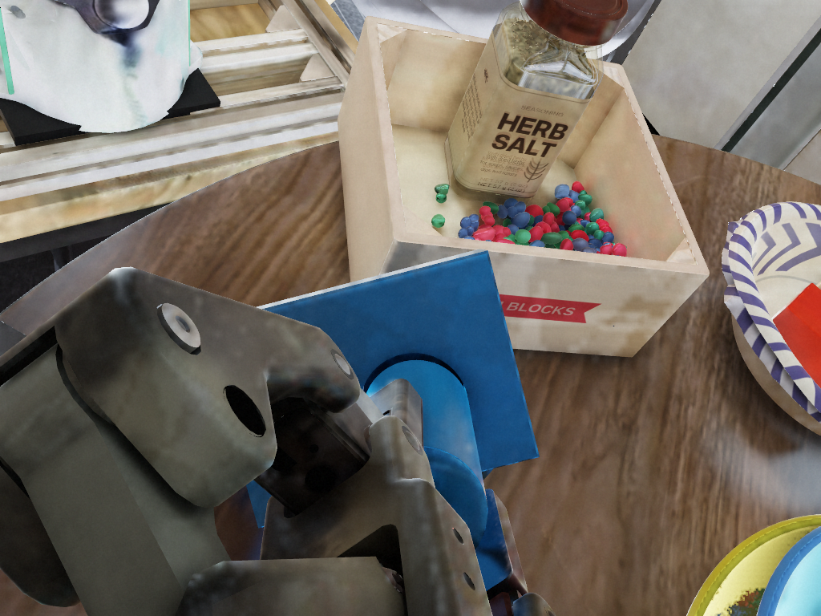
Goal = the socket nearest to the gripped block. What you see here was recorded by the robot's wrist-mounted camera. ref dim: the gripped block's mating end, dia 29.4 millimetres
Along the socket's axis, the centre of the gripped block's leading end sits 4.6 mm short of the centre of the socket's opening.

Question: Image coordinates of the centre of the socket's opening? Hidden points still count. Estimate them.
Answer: (414, 407)
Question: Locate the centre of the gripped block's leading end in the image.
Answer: (416, 410)
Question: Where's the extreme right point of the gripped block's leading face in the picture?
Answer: (469, 410)
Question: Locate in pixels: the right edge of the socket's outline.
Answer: (468, 407)
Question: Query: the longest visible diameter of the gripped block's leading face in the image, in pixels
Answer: 106 px
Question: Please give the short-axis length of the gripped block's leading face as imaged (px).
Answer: 99 px
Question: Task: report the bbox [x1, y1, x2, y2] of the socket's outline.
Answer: [359, 353, 468, 460]
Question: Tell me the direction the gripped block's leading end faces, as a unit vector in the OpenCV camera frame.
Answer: [0.01, -0.22, 0.97]
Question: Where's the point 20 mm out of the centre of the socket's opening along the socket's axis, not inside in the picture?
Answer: (414, 423)
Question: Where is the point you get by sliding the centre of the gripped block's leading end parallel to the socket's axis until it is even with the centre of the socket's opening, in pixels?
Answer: (416, 406)
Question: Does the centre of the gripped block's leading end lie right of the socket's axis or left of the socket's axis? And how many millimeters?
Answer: right, 1 mm
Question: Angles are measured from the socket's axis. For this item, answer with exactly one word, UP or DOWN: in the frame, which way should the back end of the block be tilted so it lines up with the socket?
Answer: UP
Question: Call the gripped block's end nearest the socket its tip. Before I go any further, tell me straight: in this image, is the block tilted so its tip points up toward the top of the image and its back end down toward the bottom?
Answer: Yes
